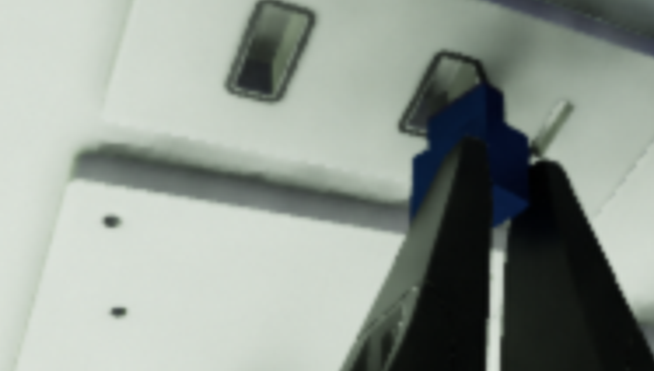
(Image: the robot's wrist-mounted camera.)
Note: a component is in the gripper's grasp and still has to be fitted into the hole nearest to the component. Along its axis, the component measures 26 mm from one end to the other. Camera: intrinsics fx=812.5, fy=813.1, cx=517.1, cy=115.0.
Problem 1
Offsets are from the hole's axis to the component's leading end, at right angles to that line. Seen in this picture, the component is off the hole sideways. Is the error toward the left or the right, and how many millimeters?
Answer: Toward the right, 4.1 mm
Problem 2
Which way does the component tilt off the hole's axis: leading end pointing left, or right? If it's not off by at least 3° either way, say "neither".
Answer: right
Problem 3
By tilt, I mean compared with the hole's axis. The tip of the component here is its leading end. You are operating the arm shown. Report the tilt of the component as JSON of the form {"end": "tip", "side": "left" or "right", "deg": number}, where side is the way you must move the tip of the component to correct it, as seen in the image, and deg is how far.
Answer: {"end": "tip", "side": "left", "deg": 12}
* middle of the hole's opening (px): (445, 98)
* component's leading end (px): (469, 107)
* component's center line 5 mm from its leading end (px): (469, 126)
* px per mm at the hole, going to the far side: 3.7
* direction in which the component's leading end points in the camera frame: [-0.05, -0.78, 0.62]
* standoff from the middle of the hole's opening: 4.5 mm
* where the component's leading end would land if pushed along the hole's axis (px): (464, 94)
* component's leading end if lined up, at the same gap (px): (449, 111)
